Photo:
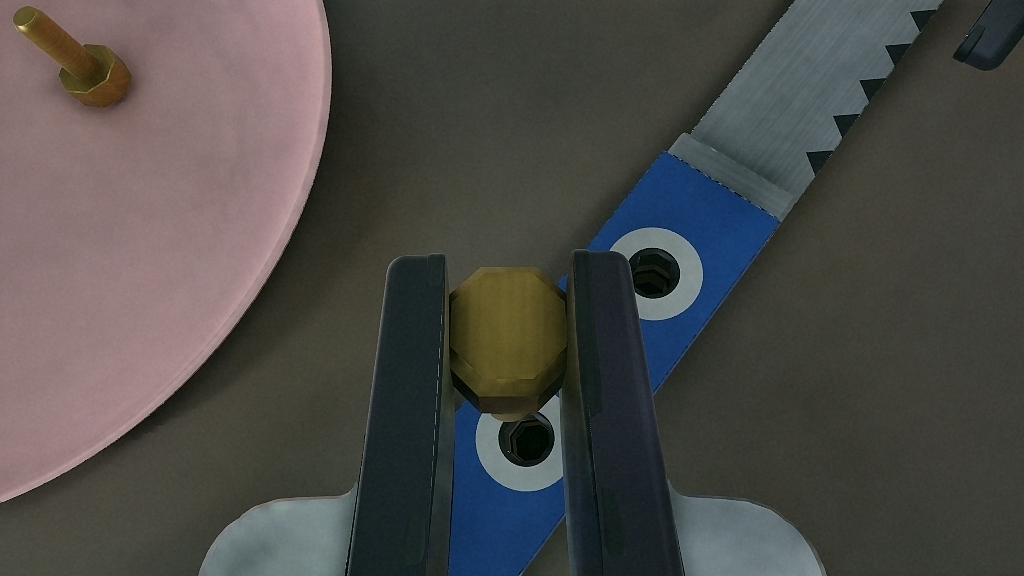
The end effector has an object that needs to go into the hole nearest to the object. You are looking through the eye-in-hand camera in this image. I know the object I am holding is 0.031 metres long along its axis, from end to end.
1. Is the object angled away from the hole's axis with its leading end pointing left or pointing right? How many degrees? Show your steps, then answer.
Leading end at (508, 399)
30 mm back along its center line: (508, 326)
If it were straight, that would be at (475, 364)
The difference has a component of 32.3 px right
At about 8.75 px/mm, that's 32.3 / 8.75 = 3.7 mm
Its back end leans asin(3.7 / 30) = 7° that way, so its leading end points left
Answer: left, 7°
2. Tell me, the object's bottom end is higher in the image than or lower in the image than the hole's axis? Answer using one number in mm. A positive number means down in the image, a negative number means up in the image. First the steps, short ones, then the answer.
Leading end at (508, 399), hole at (526, 437)
Gap along the axis ≈ 35.2 mm
Pushed straight in, it lands at (530, 422)
Its miss has a component of 14.9 px up in the image
Scale that way ≈ 4.97 px/mm
Offset = 14.9 / 4.97 = 3.0 mm
Answer: -3.0
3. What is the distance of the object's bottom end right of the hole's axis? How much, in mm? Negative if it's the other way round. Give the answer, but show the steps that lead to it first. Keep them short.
Leading end at (508, 399), hole at (526, 437)
Gap along the axis ≈ 35.2 mm
Pushed straight in, it lands at (530, 422)
Its miss has a component of 4.2 px right
Scale that way ≈ 4.86 px/mm
Offset = 4.2 / 4.86 = 0.9 mm
Answer: 0.9
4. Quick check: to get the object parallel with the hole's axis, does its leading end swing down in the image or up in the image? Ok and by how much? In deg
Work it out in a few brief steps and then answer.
Leading end at (508, 399)
30 mm back along its center line: (508, 326)
If it were straight, that would be at (475, 364)
The difference has a component of 38.1 px up in the image
At about 8.68 px/mm, that's 38.1 / 8.68 = 4.4 mm
Its back end leans asin(4.4 / 30) = 8° that way, so its leading end points down in the image
Answer: up, 8°
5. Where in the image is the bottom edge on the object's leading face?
(508, 423)
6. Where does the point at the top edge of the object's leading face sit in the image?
(508, 376)
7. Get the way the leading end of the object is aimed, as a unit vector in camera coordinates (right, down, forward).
[0.00, 0.43, 0.90]
